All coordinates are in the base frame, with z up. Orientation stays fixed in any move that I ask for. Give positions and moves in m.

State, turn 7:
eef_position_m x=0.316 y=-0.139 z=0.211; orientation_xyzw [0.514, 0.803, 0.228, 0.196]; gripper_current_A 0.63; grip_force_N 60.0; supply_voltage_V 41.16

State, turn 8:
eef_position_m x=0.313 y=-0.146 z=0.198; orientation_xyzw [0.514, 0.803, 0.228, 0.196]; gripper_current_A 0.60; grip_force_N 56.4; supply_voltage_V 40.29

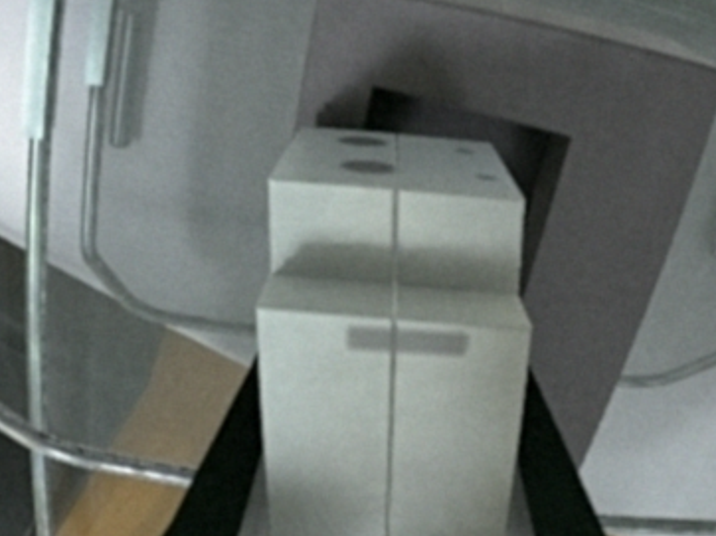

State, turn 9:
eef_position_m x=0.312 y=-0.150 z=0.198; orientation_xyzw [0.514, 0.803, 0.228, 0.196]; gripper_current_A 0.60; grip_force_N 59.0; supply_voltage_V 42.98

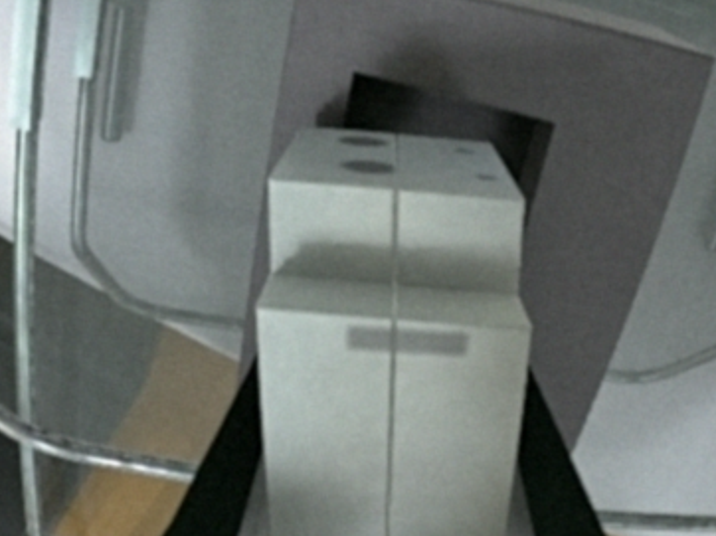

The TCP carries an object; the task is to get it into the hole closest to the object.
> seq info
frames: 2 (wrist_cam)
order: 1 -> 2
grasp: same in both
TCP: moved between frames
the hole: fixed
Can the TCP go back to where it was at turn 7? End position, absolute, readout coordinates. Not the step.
x=0.316 y=-0.139 z=0.211

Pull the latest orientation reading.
[0.514, 0.803, 0.228, 0.196]

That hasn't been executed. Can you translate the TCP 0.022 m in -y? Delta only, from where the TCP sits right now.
x=0.000 y=-0.022 z=0.000
